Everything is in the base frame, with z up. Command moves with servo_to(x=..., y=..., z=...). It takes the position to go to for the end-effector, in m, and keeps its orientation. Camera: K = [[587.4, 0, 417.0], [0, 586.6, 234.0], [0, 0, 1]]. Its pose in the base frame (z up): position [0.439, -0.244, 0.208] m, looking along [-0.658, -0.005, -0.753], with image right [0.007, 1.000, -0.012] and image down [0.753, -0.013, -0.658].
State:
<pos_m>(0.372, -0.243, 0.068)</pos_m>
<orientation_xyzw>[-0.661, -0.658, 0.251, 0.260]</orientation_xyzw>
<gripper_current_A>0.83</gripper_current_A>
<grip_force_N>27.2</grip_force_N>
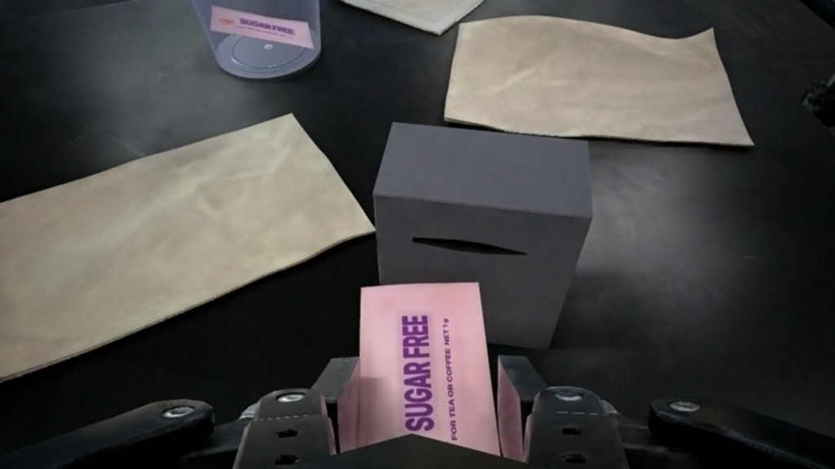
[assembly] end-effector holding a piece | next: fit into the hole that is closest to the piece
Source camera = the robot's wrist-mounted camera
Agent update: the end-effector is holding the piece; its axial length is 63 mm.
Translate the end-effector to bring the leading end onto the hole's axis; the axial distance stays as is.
servo_to(x=0.374, y=-0.230, z=0.060)
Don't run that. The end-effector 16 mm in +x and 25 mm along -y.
servo_to(x=0.388, y=-0.268, z=0.068)
